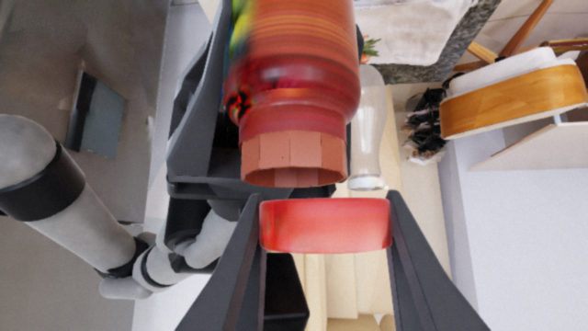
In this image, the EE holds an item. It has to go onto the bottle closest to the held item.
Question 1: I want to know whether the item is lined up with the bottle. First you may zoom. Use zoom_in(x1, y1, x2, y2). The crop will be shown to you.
zoom_in(170, 30, 440, 300)
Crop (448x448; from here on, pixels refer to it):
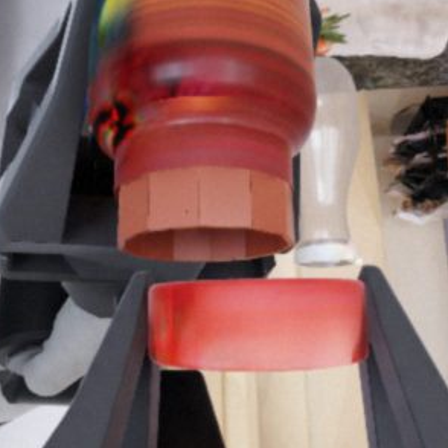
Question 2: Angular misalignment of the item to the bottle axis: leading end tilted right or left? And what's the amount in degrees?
0 degrees
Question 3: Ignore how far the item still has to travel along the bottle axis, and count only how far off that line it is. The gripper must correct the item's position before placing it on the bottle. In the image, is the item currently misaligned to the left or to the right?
To the right
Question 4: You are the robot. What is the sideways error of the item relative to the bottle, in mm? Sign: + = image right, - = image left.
+11.1 mm
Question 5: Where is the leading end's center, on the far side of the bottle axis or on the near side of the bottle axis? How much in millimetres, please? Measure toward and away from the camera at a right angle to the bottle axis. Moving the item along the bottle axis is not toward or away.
Near side, 2.5 mm
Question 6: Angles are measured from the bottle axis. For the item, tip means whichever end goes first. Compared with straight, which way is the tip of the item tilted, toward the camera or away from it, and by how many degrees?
Toward the camera, 6°
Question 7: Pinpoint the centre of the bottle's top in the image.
[205, 247]
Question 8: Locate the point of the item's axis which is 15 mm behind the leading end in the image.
[256, 351]
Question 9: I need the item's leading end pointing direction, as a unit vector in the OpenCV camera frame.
[-0.02, -0.99, 0.15]
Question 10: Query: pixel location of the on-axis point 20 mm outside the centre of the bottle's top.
[205, 335]
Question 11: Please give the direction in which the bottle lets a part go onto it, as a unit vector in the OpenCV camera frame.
[-0.01, -0.97, 0.25]
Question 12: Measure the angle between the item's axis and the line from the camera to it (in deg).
88 degrees
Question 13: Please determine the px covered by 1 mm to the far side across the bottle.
0.9
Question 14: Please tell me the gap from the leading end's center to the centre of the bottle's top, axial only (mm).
8.6 mm
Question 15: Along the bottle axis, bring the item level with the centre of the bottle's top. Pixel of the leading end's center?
[253, 244]
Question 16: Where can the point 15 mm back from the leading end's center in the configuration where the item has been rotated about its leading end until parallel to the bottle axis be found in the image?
[256, 352]
